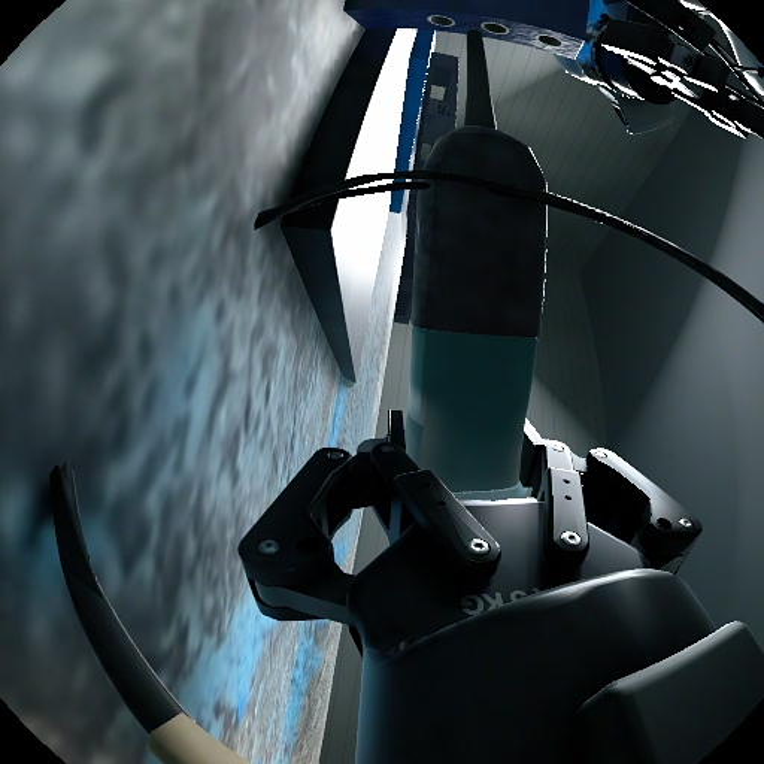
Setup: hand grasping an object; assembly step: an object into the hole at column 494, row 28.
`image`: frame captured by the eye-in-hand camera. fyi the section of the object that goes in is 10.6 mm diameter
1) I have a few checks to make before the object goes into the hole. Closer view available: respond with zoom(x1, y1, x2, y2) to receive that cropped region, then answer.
zoom(400, 0, 550, 150)
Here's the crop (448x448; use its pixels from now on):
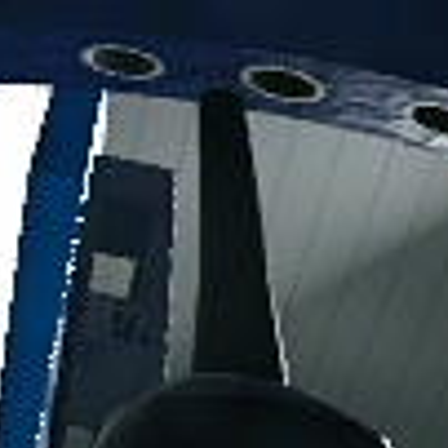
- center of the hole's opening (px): [282, 84]
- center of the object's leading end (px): [220, 102]
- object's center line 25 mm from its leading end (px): [229, 209]
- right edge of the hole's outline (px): [317, 92]
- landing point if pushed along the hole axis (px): [225, 76]
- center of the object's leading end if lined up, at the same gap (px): [277, 110]
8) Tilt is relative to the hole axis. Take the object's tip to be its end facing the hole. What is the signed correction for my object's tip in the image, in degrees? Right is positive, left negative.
10.5°
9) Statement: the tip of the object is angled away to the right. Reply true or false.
false
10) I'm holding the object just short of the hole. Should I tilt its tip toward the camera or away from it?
Toward the camera.
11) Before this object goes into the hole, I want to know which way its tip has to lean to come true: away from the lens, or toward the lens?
Toward the lens
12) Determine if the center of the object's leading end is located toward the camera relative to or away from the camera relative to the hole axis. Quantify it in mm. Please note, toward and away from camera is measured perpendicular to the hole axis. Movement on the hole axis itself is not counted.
1.8 mm away
